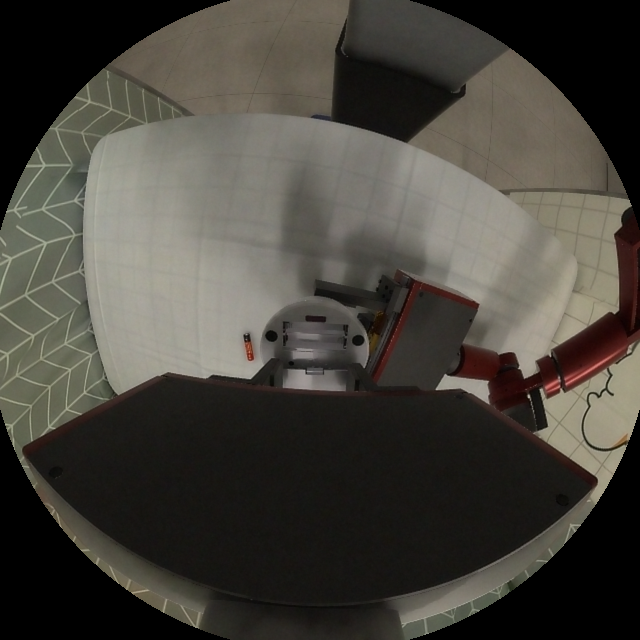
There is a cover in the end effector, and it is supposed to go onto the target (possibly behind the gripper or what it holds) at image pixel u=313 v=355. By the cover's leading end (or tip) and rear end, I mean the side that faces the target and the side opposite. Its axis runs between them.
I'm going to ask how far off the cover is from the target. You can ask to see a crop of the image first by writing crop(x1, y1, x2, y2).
crop(260, 230, 440, 410)
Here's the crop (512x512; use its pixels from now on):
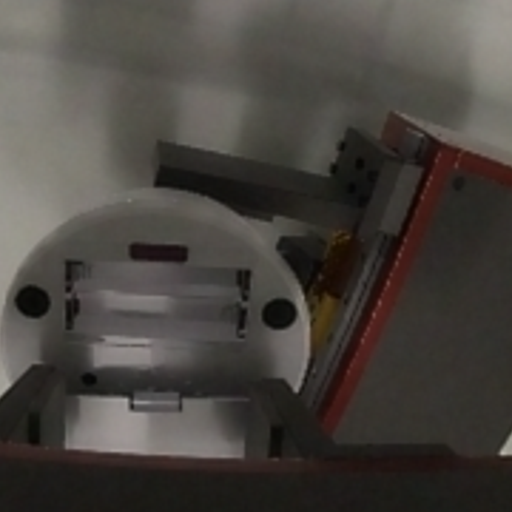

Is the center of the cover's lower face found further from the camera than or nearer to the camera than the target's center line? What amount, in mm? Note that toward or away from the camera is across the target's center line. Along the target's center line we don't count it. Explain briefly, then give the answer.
Leading end at (156, 394), target at (153, 356)
Gap along the axis ≈ 4.8 mm
Pushed straight on, it lands at (157, 384)
Its miss has a component of 27.6 px further from the camera
Scale that way ≈ 2.98 px/mm
Offset = 27.6 / 2.98 = 9.3 mm
Final answer: Further, 9.3 mm

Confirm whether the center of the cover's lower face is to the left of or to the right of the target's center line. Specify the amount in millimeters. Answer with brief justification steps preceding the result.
Leading end at (156, 394), target at (153, 356)
Gap along the axis ≈ 4.8 mm
Pushed straight on, it lands at (157, 384)
Its miss has a component of 6.0 px to the right
Scale that way ≈ 3.63 px/mm
Offset = 6.0 / 3.63 = 1.7 mm
Final answer: Right, 1.7 mm
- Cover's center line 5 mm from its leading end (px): (156, 404)
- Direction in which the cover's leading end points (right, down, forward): [0.02, -0.31, 0.95]
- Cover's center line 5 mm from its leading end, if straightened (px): (156, 405)
